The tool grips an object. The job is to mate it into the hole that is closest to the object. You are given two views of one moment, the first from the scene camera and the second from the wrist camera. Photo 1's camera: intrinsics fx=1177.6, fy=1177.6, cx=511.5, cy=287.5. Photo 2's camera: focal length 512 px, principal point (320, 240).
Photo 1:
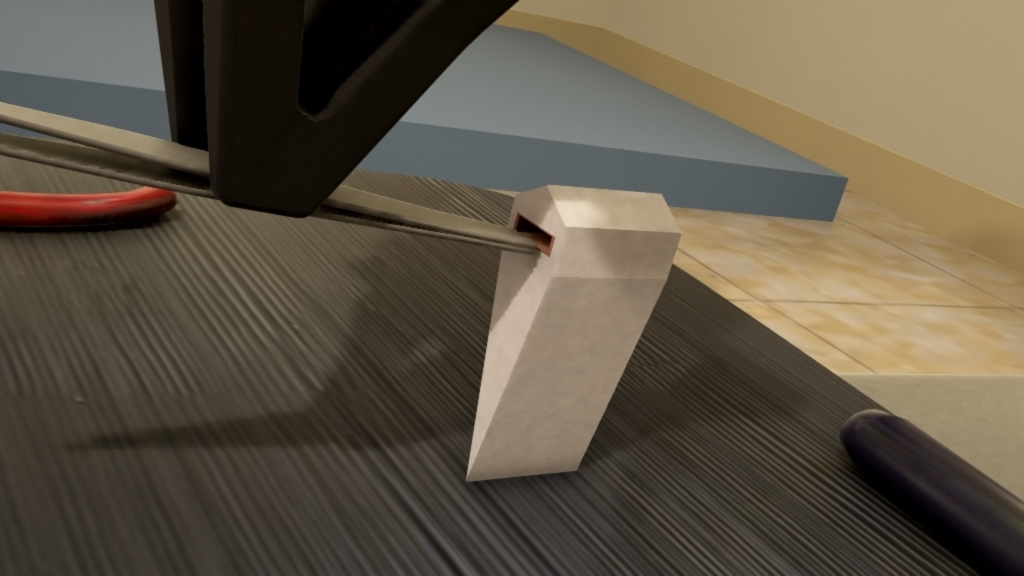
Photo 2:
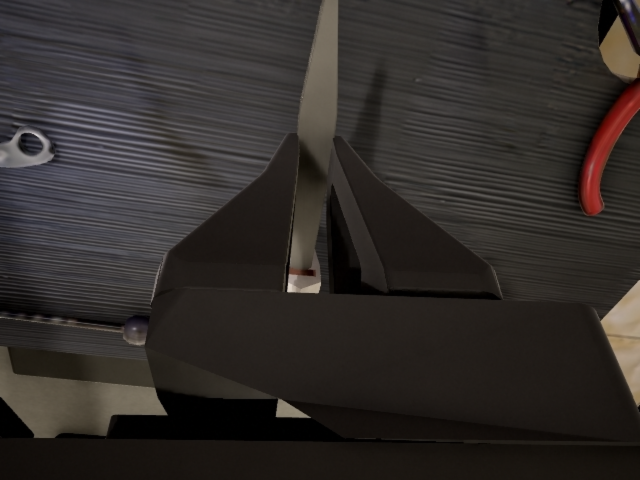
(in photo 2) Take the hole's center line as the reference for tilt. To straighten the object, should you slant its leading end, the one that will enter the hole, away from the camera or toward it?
toward

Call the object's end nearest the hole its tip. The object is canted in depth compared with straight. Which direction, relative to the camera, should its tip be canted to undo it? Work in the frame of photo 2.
Toward the camera

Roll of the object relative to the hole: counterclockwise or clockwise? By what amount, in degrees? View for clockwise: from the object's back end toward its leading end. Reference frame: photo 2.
Clockwise, 0.7 degrees

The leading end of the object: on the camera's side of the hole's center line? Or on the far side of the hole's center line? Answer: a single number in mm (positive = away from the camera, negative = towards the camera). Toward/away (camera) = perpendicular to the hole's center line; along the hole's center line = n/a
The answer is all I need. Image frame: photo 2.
2

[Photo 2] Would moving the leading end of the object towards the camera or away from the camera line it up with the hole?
Towards

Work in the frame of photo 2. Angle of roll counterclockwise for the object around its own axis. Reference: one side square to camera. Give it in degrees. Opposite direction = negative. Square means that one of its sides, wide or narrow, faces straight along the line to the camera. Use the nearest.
4.3

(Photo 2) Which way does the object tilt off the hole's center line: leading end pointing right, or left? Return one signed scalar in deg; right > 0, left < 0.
3.4

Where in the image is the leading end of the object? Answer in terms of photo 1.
(527, 243)

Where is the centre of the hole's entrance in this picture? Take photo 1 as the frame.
(533, 234)

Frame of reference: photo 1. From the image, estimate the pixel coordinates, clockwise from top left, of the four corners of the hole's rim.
(519, 215), (552, 236), (547, 254), (515, 231)

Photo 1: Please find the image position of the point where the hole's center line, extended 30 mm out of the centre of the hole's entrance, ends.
(379, 226)

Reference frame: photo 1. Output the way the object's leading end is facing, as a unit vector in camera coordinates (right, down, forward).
[0.71, 0.12, 0.69]

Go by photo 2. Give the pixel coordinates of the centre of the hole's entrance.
(300, 271)

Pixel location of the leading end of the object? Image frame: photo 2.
(300, 267)

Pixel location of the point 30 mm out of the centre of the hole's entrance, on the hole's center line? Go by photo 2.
(313, 209)

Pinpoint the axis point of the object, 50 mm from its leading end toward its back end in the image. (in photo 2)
(311, 169)

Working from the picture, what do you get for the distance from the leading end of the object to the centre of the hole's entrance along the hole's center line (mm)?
1 mm

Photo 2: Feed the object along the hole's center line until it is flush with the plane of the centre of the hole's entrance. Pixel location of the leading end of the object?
(300, 268)

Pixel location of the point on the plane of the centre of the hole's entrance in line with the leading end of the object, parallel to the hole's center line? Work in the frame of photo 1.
(530, 243)
